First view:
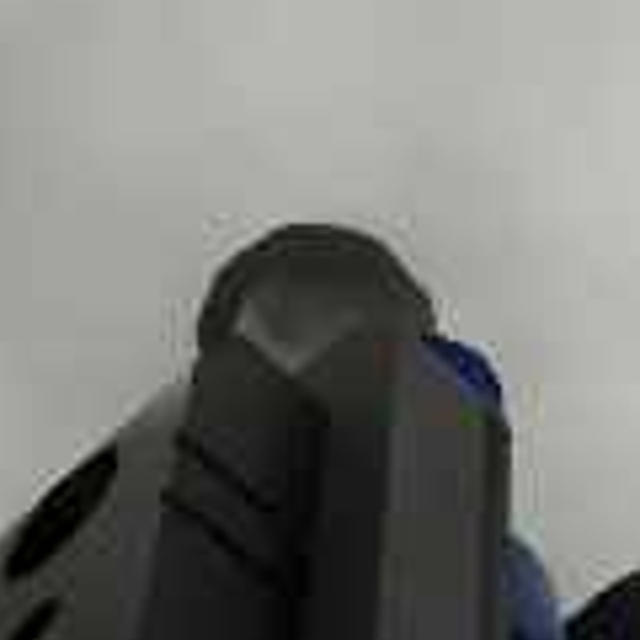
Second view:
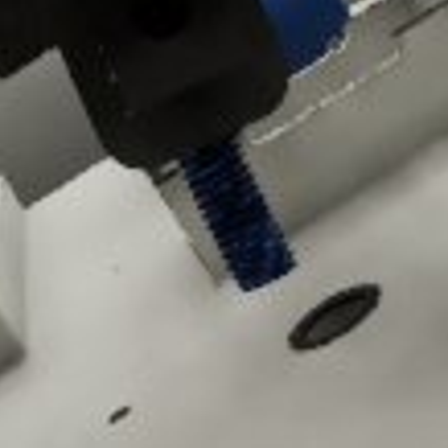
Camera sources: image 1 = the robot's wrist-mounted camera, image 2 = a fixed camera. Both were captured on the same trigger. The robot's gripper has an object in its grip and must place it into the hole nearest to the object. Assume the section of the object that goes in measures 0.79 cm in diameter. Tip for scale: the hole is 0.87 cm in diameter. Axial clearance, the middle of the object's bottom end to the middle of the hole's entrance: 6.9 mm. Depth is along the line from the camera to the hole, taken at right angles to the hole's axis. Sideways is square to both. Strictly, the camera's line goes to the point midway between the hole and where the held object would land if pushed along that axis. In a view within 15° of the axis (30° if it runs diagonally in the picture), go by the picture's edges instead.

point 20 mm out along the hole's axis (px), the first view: [297, 487]
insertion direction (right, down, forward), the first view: [0.03, -0.22, 0.97]
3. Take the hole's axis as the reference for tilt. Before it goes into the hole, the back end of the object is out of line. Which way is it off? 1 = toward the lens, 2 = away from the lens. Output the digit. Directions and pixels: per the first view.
2
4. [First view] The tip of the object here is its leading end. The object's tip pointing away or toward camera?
toward
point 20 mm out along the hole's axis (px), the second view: [243, 172]
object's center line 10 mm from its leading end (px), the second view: [230, 200]
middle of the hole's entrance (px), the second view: [334, 316]
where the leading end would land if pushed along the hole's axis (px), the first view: [426, 351]
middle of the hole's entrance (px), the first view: [317, 341]
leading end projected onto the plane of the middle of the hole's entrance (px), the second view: [299, 324]
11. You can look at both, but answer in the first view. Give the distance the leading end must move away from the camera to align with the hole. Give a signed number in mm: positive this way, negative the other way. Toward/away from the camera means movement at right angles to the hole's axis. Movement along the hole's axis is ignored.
0.0
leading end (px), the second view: [268, 277]
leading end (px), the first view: [425, 397]
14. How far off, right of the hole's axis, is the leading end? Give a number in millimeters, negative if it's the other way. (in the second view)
-4.0
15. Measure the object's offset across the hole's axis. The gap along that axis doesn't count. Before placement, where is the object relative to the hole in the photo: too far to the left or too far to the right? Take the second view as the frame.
It's too far to the left.
